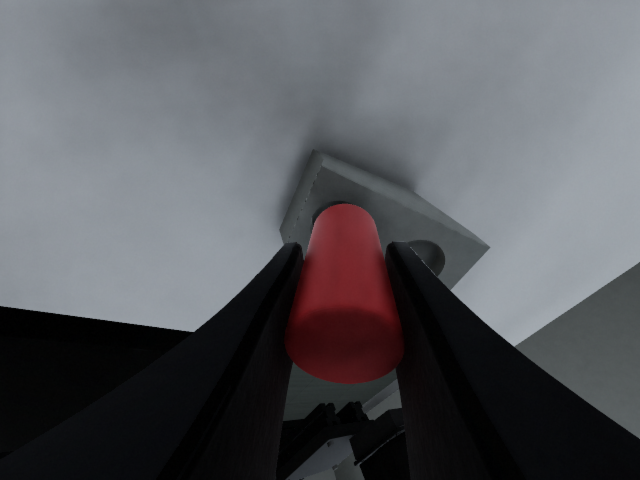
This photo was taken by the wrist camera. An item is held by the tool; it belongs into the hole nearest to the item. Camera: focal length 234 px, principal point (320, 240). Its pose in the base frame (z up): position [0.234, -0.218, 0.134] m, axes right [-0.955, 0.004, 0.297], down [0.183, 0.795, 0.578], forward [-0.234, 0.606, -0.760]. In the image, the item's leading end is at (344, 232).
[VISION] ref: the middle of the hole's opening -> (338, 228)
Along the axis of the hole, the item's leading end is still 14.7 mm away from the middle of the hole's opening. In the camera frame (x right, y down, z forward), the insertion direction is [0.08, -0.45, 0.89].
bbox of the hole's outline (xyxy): [310, 200, 366, 252]
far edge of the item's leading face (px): (344, 259)
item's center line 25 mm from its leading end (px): (343, 265)
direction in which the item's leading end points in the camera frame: [0.10, -0.48, 0.87]
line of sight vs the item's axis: 27°
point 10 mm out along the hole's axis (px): (338, 236)
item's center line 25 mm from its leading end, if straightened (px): (345, 263)
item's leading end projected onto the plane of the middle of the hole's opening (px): (343, 220)
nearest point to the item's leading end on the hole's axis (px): (338, 241)

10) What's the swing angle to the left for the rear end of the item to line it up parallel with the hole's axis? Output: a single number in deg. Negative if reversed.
-1

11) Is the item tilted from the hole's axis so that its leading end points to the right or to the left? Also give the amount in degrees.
right, 1°

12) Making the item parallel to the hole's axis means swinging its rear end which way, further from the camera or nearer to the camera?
nearer

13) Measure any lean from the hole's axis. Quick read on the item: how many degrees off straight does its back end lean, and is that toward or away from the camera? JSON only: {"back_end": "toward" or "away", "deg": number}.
{"back_end": "away", "deg": 2}

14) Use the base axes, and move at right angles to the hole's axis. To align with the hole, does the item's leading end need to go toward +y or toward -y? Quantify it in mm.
+y, 4.2 mm

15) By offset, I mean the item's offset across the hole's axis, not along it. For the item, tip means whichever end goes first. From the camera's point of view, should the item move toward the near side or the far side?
Toward the far side.

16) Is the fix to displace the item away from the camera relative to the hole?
Yes

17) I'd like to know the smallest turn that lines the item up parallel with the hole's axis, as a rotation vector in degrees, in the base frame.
[2, -1, -1]

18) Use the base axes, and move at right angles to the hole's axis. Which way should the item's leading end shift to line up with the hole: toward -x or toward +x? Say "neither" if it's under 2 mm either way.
+x

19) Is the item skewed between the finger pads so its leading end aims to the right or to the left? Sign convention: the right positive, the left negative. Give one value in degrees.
0

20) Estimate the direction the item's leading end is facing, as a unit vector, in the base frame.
[-0.38, 0.14, -0.91]

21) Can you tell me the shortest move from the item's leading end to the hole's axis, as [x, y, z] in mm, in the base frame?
[2.7, 4.2, -0.2]
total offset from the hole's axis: 5.0 mm
